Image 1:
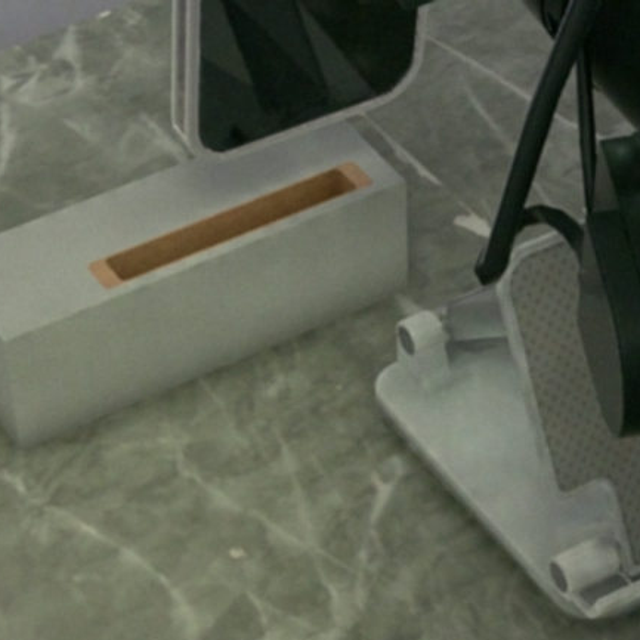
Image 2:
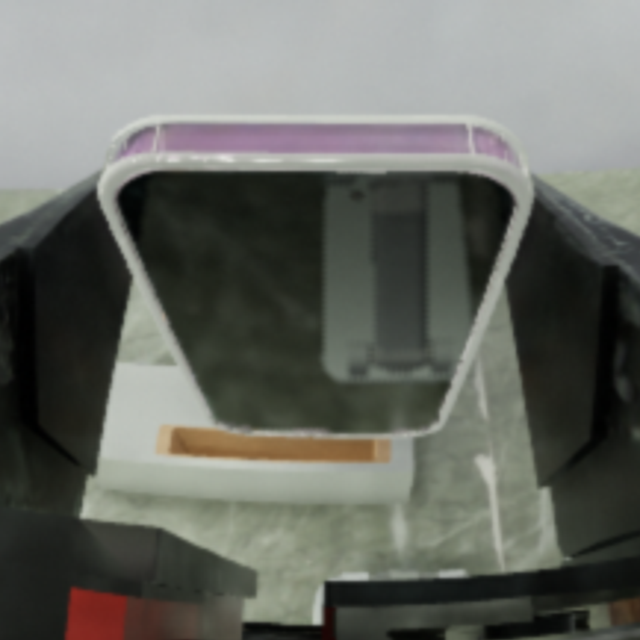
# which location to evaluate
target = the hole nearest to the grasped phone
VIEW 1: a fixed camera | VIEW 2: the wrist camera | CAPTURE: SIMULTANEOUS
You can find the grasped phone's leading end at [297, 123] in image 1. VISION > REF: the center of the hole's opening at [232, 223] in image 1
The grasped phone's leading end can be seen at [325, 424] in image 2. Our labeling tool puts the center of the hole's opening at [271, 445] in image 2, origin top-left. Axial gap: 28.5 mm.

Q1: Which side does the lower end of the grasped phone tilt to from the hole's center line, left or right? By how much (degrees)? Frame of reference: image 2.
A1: 0.5 degrees left

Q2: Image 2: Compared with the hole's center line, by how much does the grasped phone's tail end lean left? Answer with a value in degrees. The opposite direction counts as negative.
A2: -0.5

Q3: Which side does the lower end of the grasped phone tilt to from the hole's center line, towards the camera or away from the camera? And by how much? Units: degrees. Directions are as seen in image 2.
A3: 6.1 degrees away

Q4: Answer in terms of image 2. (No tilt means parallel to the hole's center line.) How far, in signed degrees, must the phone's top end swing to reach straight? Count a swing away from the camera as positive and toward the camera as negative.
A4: +6.1°

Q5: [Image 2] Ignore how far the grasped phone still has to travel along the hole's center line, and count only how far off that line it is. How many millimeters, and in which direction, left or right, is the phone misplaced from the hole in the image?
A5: 20 mm, right

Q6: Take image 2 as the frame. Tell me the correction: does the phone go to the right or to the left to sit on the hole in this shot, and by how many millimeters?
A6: To the left, 20 millimeters

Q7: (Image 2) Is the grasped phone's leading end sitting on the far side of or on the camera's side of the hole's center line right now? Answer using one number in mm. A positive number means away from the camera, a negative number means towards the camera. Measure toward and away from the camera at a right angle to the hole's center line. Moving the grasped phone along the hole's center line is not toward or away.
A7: -7
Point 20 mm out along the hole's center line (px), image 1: [228, 168]
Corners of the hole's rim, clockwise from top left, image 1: [103, 259], [337, 167], [357, 188], [122, 282]
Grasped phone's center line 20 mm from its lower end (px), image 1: [300, 69]
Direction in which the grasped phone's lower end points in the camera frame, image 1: [-0.04, 0.69, 0.72]
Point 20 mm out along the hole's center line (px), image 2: [265, 425]
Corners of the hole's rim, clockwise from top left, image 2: [172, 427], [376, 433], [376, 461], [168, 454]
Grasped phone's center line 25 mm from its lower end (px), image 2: [324, 400]
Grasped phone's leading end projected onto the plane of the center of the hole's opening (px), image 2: [329, 453]
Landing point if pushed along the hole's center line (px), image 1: [300, 202]
